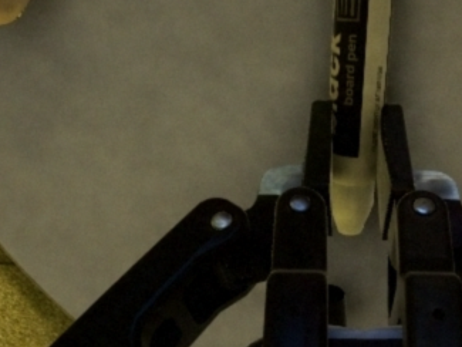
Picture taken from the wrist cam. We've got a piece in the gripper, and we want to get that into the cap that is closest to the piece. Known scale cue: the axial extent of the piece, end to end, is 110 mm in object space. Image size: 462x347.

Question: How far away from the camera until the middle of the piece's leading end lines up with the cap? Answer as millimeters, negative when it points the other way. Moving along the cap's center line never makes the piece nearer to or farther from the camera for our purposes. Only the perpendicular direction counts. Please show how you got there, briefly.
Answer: Leading end at [349, 229], cap at [325, 295]
Gap along the axis ≈ 28.5 mm
Pushed straight in, it lands at [347, 299]
Its miss has a component of 4.1 px toward the camera
Scale that way ≈ 1.5 px/mm
Offset = 4.1 / 1.5 = 2.7 mm
Final answer: 2.7

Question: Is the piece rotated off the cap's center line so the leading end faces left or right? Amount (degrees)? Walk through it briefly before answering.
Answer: Leading end at [349, 229]
50 mm back along its center line: [358, 82]
If it were straight, that would be at [353, 81]
The difference has a component of 5.2 px right
At about 3.25 px/mm, that's 5.2 / 3.25 = 1.6 mm
Its back end leans asin(1.6 / 50) = 2° that way, so its leading end points left
Final answer: left, 2°

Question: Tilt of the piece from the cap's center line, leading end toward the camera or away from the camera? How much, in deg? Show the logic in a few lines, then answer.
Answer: If it were straight, the piece would be seen about 65° from end-on
It's seen about 63° from end-on
Its back end leans 65 - 63 = 2° toward the camera, so its leading end points away from the camera
Final answer: away, 2°

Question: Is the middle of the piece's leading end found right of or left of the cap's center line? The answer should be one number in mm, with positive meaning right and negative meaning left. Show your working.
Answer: Leading end at [349, 229], cap at [325, 295]
Gap along the axis ≈ 28.5 mm
Pushed straight in, it lands at [347, 299]
Its miss has a component of 22.7 px right
Scale that way ≈ 2.74 px/mm
Offset = 22.7 / 2.74 = 8.3 mm
Final answer: 8.3
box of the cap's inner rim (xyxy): [305, 284, 344, 305]
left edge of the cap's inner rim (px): [305, 294]
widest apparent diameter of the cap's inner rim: 39 px
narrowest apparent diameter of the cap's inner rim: 21 px
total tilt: 2°
